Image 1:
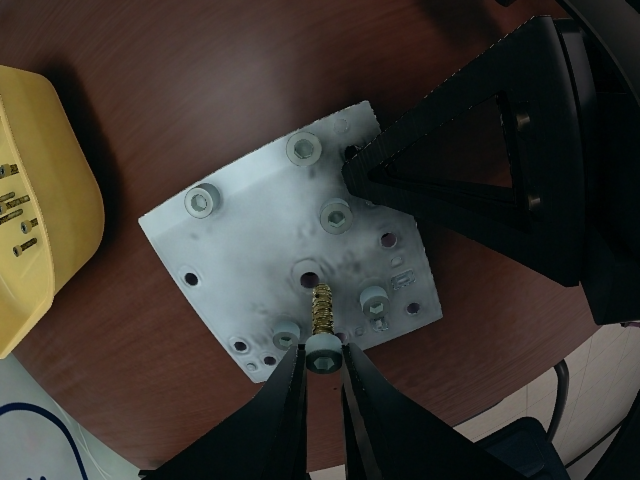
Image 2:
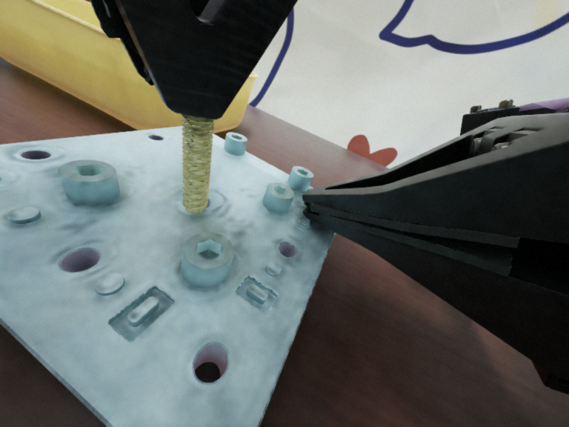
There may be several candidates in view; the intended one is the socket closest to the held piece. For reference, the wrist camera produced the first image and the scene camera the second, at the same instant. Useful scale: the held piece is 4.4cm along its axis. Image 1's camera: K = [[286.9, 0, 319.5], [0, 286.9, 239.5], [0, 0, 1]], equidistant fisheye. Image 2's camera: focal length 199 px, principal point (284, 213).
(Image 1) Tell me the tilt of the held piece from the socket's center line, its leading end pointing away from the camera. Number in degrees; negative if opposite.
-2

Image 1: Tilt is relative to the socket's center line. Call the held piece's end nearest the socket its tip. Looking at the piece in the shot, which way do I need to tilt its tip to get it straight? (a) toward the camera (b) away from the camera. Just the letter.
b

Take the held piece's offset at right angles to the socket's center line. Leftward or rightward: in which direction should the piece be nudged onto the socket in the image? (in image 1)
Leftward

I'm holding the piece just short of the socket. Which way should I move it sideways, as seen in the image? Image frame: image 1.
Left.

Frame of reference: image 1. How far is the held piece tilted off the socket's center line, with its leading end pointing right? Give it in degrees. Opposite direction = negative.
1

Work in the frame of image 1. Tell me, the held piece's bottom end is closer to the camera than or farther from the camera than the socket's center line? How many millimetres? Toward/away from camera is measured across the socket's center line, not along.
3 mm farther
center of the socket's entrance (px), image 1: (309, 280)
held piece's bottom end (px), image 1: (322, 288)
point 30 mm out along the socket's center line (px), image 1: (308, 322)
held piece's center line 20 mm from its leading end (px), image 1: (323, 317)
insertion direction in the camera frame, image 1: [-0.02, -0.36, 0.93]
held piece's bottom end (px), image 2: (196, 208)
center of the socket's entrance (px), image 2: (198, 201)
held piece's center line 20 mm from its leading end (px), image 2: (197, 156)
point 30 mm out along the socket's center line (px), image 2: (206, 121)
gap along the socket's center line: 2 mm
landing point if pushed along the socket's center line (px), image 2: (195, 212)
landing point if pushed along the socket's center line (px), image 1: (322, 286)
